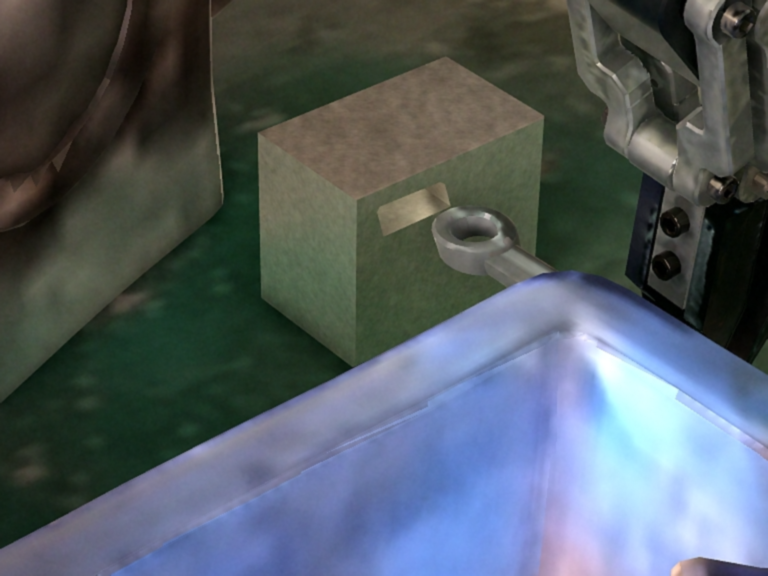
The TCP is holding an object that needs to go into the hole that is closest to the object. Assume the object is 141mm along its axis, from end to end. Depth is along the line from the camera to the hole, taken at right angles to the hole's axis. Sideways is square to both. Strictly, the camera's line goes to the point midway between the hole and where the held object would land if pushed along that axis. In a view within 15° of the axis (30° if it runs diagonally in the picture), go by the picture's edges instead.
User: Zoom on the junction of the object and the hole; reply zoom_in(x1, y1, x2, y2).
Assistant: zoom_in(270, 80, 570, 380)
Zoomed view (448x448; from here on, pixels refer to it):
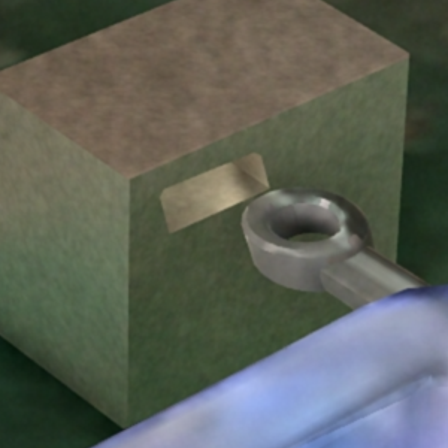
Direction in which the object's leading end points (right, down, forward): [-0.65, -0.46, 0.60]

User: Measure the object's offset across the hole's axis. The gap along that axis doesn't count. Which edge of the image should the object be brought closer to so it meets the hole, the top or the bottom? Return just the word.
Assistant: bottom

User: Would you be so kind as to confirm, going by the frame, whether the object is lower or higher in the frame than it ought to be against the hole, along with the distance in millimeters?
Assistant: Higher, 1.9 mm
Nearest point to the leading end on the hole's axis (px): x=276, y=231
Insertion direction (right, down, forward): [-0.63, -0.46, 0.62]
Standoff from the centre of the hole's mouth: 13.8 mm
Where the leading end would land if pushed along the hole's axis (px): x=204, y=166

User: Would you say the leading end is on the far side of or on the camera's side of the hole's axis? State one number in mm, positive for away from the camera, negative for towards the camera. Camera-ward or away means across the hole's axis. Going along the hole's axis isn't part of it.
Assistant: -5.3
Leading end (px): x=265, y=207
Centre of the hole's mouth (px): x=215, y=189
